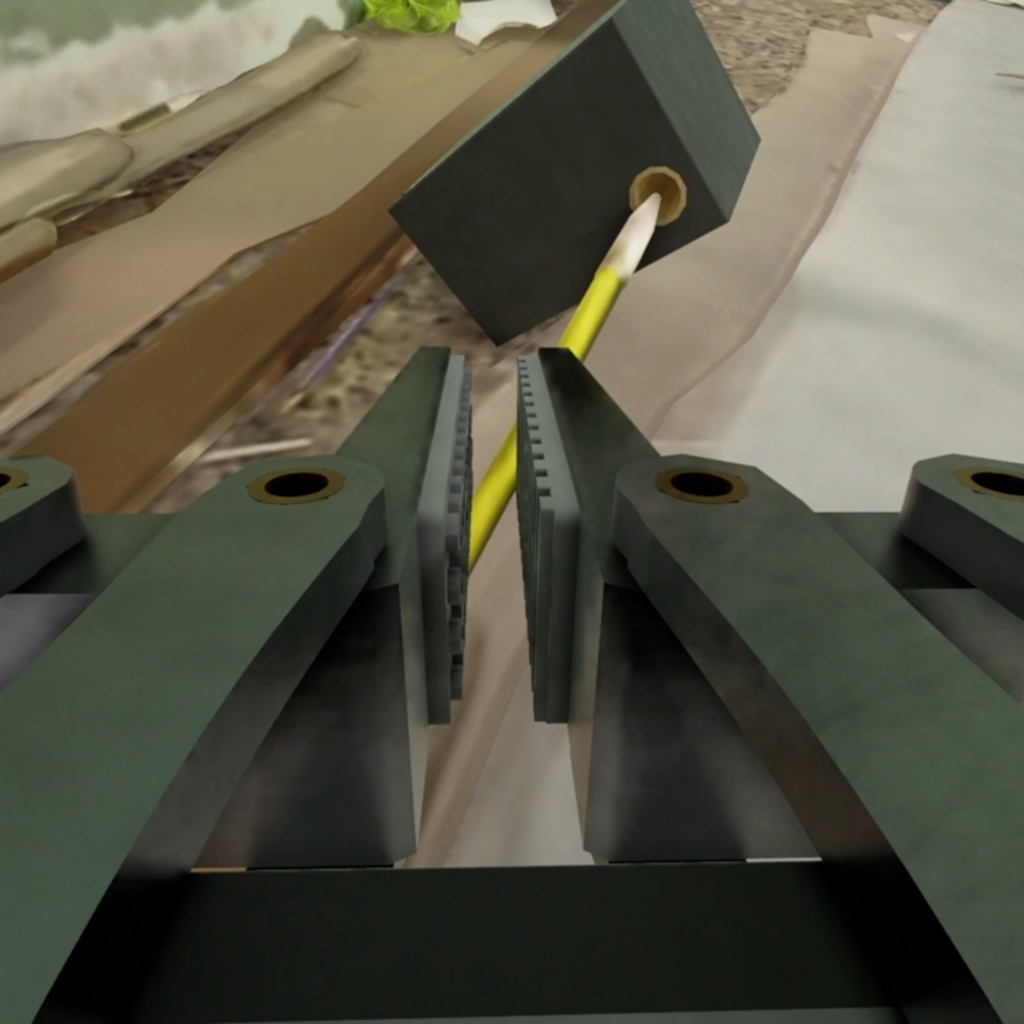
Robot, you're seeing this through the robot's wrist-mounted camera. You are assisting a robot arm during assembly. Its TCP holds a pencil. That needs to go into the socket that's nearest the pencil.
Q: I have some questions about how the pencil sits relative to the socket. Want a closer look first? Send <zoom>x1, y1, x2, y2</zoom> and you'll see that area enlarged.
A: <zoom>540, 120, 740, 320</zoom>
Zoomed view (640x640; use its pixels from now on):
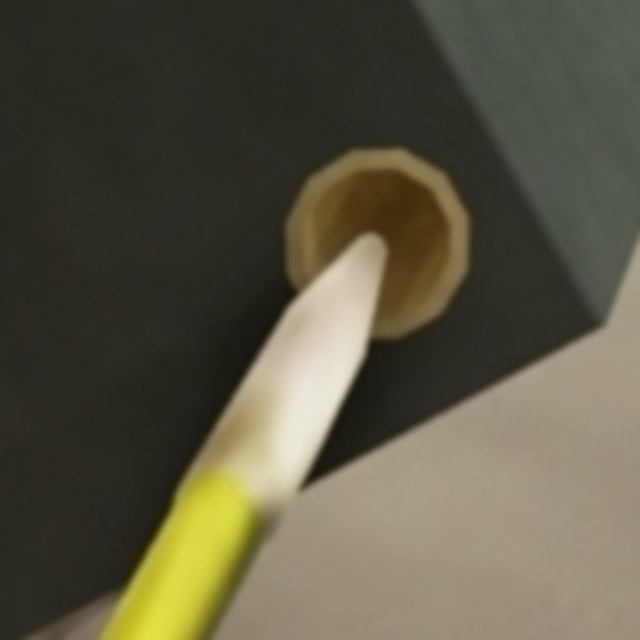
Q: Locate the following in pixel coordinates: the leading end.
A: [372, 247]
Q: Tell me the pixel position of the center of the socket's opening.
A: [375, 246]
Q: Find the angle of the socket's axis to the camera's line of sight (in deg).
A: 27
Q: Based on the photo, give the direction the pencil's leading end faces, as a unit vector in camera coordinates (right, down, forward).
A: [0.43, -0.82, 0.38]
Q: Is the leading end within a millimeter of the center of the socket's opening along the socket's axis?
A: Yes
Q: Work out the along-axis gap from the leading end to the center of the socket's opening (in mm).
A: 0.8
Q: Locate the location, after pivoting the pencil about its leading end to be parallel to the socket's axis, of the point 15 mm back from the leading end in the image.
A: [309, 361]
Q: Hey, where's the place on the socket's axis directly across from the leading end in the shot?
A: [372, 252]
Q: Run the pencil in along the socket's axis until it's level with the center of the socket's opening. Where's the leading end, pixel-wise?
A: [375, 242]
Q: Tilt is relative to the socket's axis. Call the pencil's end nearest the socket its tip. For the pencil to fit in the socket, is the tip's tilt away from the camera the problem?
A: No
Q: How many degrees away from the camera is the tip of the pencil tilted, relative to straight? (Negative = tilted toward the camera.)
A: -15°
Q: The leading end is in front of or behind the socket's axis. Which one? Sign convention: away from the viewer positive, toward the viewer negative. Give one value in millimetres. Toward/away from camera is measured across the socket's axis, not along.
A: -0.2
